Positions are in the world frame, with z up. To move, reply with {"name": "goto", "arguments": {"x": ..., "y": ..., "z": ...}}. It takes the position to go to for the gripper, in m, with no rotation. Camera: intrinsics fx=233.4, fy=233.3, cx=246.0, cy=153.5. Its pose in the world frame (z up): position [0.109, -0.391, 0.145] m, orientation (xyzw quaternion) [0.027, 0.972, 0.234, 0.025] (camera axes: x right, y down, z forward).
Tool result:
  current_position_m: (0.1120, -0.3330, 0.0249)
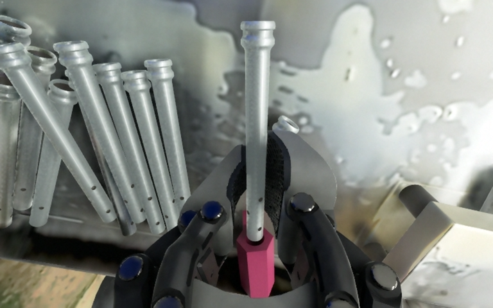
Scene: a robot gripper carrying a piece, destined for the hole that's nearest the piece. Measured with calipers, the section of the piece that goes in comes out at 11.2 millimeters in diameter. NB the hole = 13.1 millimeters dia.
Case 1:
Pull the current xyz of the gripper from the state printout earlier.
(0.1120, -0.3330, 0.0249)

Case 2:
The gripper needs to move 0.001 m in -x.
{"name": "goto", "arguments": {"x": 0.1110, "y": -0.3330, "z": 0.0249}}
